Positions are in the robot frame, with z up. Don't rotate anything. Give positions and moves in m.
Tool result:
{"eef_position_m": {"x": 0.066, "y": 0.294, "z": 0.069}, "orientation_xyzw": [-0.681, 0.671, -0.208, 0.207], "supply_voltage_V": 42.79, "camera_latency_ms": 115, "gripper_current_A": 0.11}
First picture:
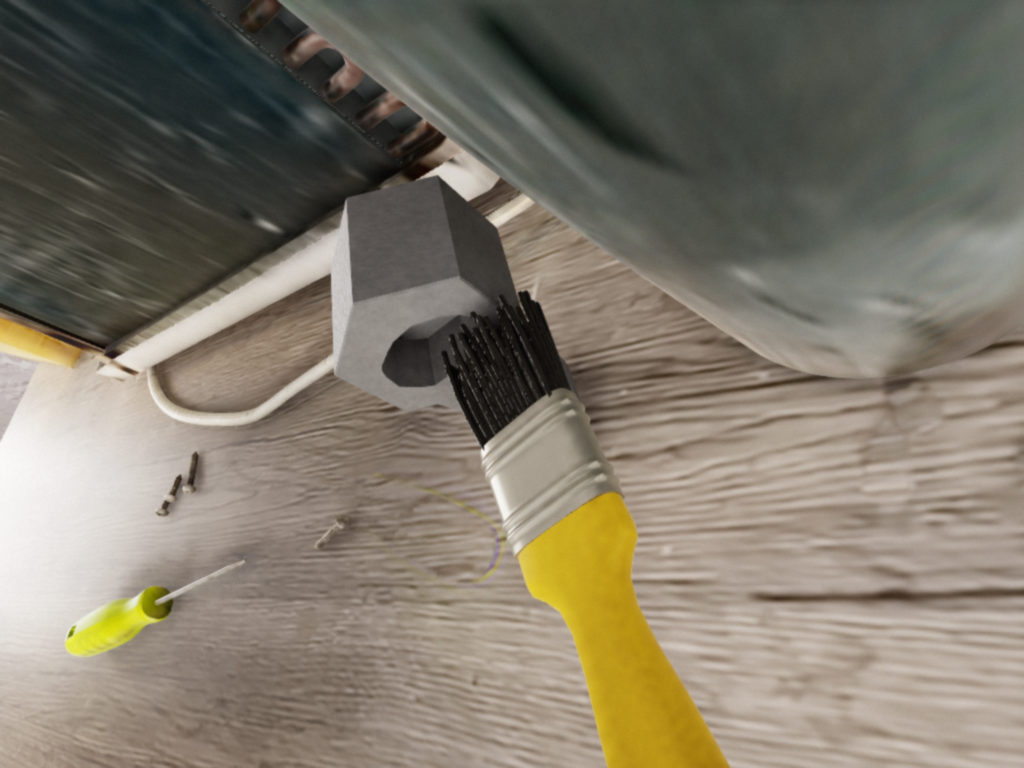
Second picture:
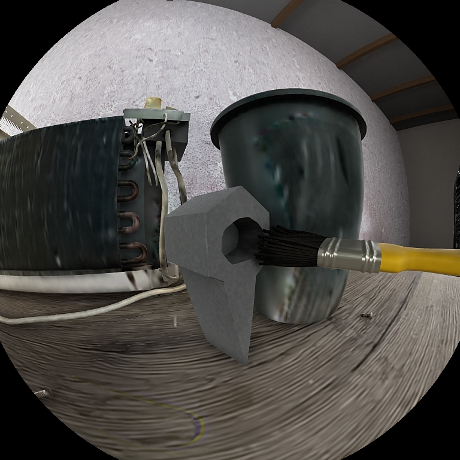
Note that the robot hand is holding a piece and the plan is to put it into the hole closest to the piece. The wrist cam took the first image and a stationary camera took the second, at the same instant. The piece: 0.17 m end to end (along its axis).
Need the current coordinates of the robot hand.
{"x": 0.066, "y": 0.294, "z": 0.069}
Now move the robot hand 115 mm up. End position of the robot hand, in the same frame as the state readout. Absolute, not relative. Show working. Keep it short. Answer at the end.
Now at {"x": 0.066, "y": 0.294, "z": 0.069}
Move by {"x": 0.000, "y": 0.000, "z": 0.115}
x: 0.066 + 0.000 = 0.066
y: 0.294 + 0.000 = 0.294
z: 0.069 + 0.115 = 0.184
So: {"x": 0.066, "y": 0.294, "z": 0.184}
